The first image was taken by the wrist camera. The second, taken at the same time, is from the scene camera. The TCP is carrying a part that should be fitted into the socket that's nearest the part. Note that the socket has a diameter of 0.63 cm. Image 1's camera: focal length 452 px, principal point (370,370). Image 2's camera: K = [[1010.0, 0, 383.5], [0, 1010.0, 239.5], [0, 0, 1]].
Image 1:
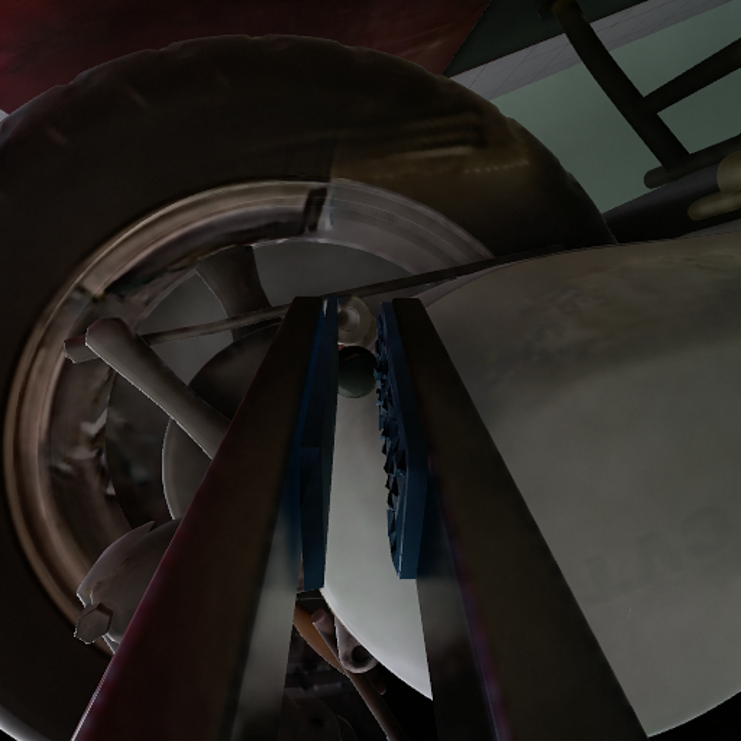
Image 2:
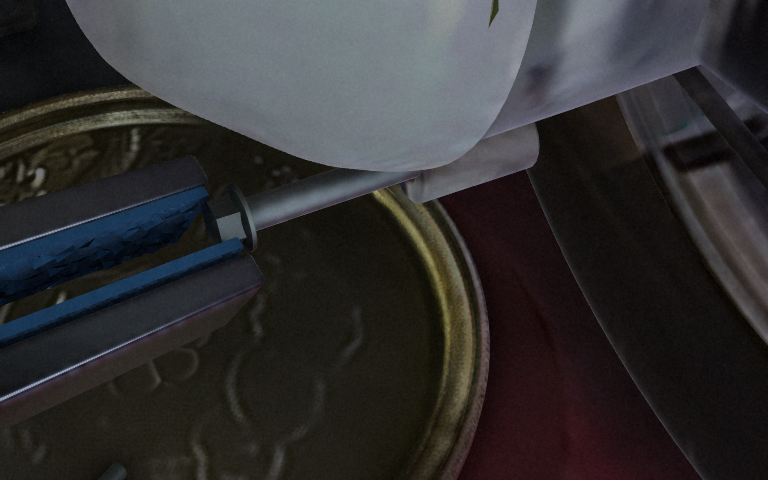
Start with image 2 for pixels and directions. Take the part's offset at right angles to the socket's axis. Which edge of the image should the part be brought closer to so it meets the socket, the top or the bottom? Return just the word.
bottom
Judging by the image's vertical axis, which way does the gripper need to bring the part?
Down
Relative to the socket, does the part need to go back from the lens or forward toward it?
Back from the lens, 10.6 mm.
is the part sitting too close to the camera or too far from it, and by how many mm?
too close to the camera, 10.6 mm
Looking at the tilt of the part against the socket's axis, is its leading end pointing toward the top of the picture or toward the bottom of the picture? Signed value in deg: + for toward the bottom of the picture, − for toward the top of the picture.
0
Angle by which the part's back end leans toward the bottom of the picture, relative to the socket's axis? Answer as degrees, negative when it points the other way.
0
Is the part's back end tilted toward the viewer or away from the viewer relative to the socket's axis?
Toward
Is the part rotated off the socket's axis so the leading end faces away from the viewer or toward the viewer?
Away
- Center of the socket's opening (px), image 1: (347,319)
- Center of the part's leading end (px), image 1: (339,353)
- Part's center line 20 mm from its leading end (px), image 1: (346,363)
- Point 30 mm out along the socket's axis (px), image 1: (362,321)
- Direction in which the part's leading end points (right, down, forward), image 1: [-0.16, -0.16, 0.97]
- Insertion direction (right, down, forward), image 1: [-0.17, -0.13, 0.98]
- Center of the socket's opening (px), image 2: (405,167)
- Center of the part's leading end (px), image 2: (415,160)
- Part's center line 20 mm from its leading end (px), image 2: (317,192)
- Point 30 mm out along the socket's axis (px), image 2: (261,214)
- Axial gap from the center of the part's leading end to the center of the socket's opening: 1.9 mm
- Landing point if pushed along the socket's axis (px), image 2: (425,157)
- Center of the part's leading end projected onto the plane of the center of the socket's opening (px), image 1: (339,353)
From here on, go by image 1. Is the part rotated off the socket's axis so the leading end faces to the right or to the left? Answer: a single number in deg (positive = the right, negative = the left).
1
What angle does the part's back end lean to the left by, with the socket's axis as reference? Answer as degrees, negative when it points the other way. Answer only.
1
